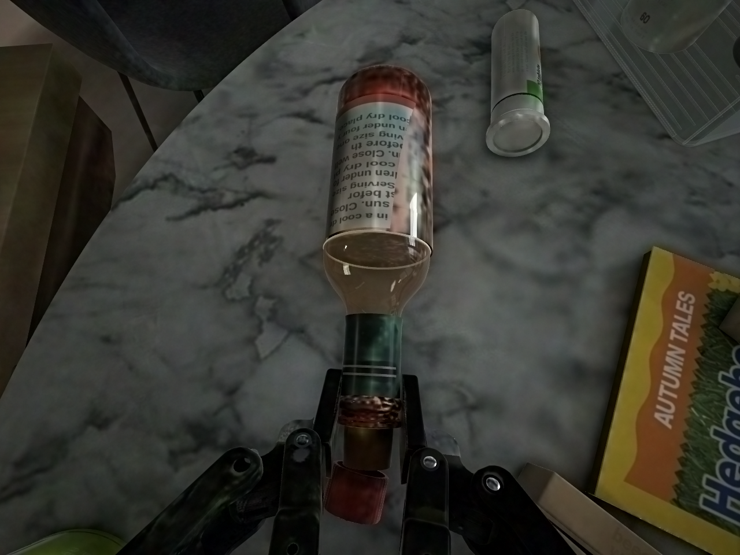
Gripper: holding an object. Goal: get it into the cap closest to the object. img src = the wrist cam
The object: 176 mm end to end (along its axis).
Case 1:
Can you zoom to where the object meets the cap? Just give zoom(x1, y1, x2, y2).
zoom(270, 320, 480, 530)
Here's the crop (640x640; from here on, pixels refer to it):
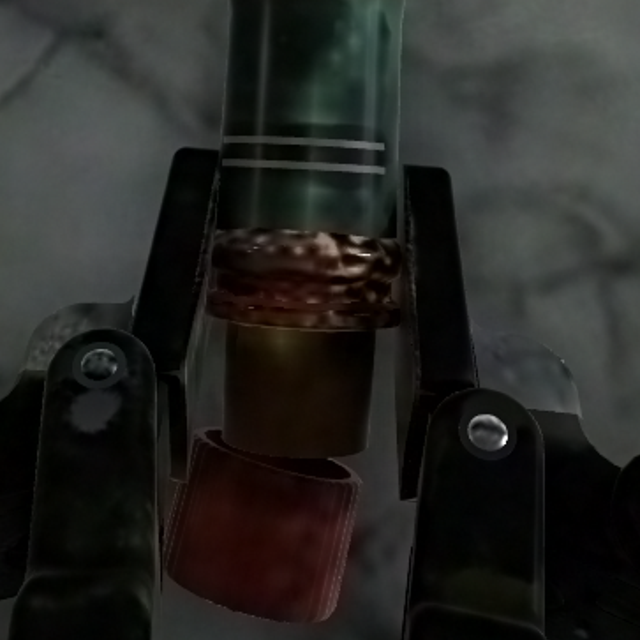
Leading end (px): (294, 442)
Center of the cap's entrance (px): (277, 454)
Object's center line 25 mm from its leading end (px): (304, 239)
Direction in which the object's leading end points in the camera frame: [-0.05, 0.96, -0.28]
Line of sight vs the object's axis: 78.6°
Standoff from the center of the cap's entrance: 2.7 mm
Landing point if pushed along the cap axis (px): (289, 464)
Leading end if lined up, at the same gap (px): (282, 432)
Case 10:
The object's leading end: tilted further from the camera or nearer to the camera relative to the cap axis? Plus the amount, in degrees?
2.8° further
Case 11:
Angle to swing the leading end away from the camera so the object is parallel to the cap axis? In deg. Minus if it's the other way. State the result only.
-2.8
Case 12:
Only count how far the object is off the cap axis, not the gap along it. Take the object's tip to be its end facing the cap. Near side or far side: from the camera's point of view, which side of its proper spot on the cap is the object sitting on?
Near side
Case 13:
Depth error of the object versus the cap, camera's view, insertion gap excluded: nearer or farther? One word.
nearer
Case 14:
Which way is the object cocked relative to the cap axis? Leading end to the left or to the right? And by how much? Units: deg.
11.6° right
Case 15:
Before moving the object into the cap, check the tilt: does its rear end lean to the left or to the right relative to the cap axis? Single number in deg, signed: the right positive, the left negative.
-11.6
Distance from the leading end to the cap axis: 5.1 mm
